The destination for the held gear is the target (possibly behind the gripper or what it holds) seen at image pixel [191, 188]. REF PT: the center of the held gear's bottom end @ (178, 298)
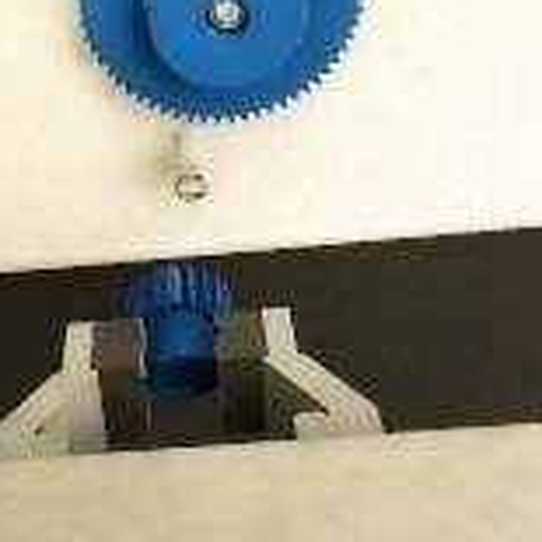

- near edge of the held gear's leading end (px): (174, 262)
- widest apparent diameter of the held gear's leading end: 103 px
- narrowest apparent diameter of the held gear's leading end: 69 px
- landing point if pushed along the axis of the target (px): (173, 222)

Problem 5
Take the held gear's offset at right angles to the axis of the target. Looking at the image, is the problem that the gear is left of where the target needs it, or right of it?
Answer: It's left of it.

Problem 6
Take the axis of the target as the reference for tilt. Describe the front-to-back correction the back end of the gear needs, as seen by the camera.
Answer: Leaning toward the camera

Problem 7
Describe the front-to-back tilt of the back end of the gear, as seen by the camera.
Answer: Leaning away from the camera

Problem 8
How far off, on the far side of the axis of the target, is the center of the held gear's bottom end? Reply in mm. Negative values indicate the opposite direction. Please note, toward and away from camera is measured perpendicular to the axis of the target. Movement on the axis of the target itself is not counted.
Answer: 9.0

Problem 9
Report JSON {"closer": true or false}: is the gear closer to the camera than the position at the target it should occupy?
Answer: {"closer": false}
